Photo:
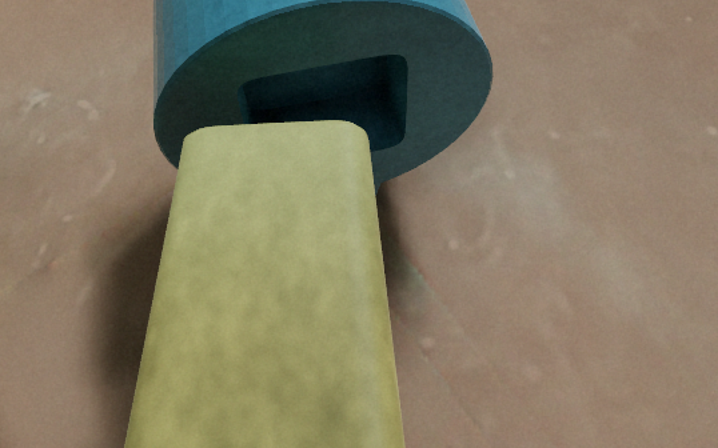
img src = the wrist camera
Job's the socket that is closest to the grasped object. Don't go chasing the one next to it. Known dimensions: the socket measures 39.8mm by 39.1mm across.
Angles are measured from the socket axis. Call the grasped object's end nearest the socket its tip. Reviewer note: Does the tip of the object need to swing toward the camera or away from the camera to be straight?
The tip needs to swing 4° toward the camera.

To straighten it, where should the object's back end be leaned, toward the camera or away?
It should be leaned away from the camera.

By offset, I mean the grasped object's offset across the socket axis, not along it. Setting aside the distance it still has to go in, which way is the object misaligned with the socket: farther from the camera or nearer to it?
Nearer

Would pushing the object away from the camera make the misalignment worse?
No

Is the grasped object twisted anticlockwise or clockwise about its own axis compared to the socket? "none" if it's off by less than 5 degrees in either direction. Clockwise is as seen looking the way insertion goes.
none

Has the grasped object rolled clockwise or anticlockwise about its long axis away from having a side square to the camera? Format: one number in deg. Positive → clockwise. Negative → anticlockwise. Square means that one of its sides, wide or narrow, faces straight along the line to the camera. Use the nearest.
-8
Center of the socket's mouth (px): (326, 116)
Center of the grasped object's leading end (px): (283, 169)
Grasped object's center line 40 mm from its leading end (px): (277, 382)
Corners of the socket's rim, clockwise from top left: (232, 82), (408, 49), (405, 145), (257, 173)
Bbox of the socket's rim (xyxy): [232, 49, 408, 173]
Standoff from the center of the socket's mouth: 16 mm
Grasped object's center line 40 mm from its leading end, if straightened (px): (317, 383)
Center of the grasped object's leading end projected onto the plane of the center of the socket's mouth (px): (273, 108)
